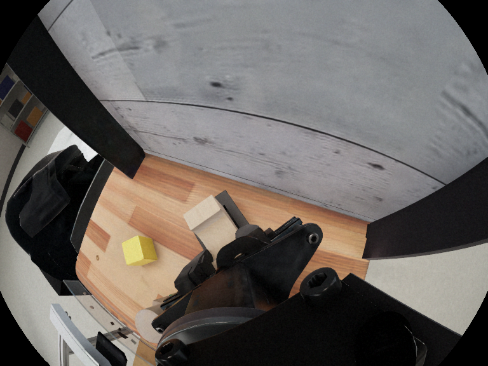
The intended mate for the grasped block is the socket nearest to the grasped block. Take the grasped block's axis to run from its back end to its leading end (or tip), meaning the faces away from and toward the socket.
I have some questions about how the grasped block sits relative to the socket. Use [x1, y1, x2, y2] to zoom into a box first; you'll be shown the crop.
[140, 170, 280, 310]
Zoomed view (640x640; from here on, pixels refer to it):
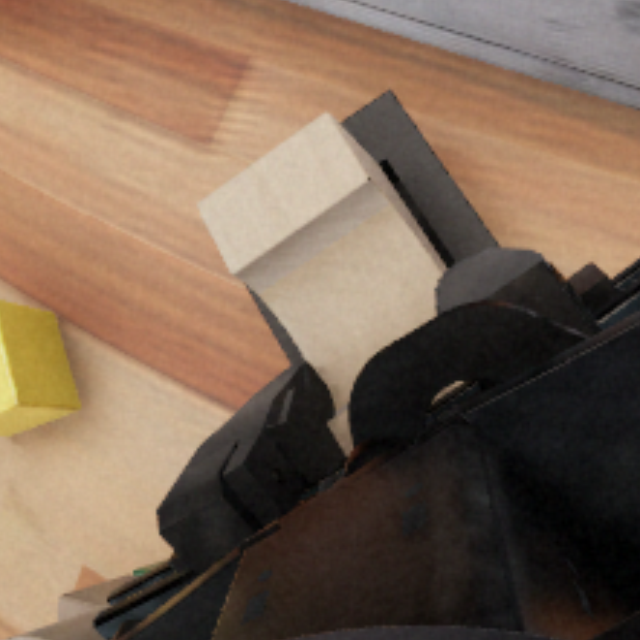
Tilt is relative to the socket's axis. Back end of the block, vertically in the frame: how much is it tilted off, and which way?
3°, up
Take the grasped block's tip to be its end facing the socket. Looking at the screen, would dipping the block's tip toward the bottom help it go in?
No
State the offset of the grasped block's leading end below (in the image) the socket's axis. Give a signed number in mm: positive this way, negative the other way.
-0.3
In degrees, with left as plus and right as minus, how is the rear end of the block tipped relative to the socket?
+5°
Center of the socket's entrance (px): [402, 330]
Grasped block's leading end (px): [395, 326]
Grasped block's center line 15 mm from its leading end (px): [371, 315]
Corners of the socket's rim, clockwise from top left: [258, 243], [385, 158], [564, 416], [423, 509]
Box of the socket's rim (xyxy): [258, 158, 564, 509]
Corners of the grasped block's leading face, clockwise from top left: [264, 242], [378, 163], [548, 414], [417, 499]
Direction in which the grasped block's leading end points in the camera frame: [0.20, 0.42, 0.88]
